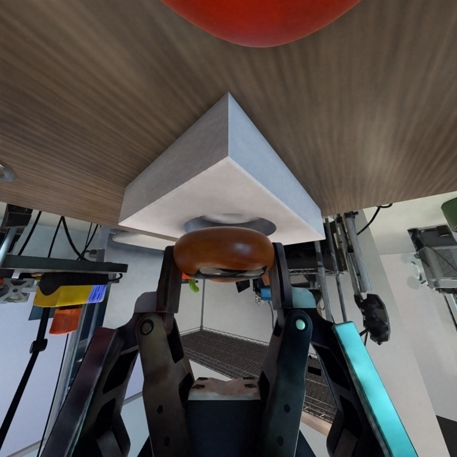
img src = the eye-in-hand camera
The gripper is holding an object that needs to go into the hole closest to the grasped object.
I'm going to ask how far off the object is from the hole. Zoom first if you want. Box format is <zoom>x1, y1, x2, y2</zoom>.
<zoom>110, 140, 350, 380</zoom>
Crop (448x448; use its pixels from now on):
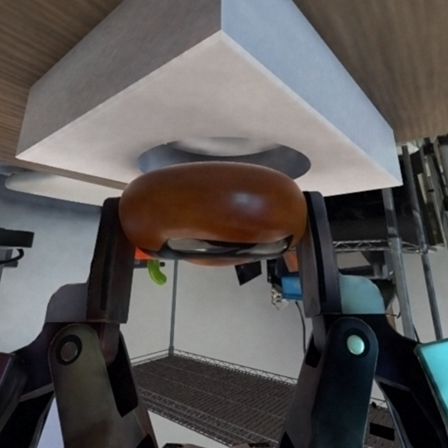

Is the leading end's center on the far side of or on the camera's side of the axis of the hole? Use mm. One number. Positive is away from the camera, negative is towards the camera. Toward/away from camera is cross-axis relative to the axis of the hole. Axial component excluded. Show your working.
Leading end at (212, 180), hole at (223, 170)
Gap along the axis ≈ 5.6 mm
Pushed straight in, it lands at (212, 166)
Its miss has a component of 4.4 px towards the camera
Scale that way ≈ 0.79 px/mm
Offset = 4.4 / 0.79 = 5.6 mm
=> -5.6

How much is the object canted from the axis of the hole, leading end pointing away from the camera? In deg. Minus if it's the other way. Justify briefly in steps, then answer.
If it were straight, the object would be seen about 75° from end-on
It's seen about 76° from end-on
Its tail end leans 76 - 75 = 1° away from the camera, so its leading end points towards the camera
=> -1

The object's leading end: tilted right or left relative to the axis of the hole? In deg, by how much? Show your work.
Leading end at (212, 180)
20 mm back along its center line: (213, 237)
If it were straight, that would be at (212, 237)
The difference has a component of 1.8 px right
At about 2.92 px/mm, that's 1.8 / 2.92 = 0.6 mm
Its tail end leans asin(0.6 / 20) = 2° that way, so its leading end points left
=> 2 degrees left

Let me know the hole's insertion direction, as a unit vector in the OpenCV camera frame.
[0.00, -0.95, 0.31]

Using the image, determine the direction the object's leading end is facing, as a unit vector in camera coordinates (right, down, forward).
[-0.03, -0.96, 0.29]

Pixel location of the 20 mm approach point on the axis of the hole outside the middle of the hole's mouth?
(223, 223)

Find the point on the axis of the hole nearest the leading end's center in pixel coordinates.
(223, 184)
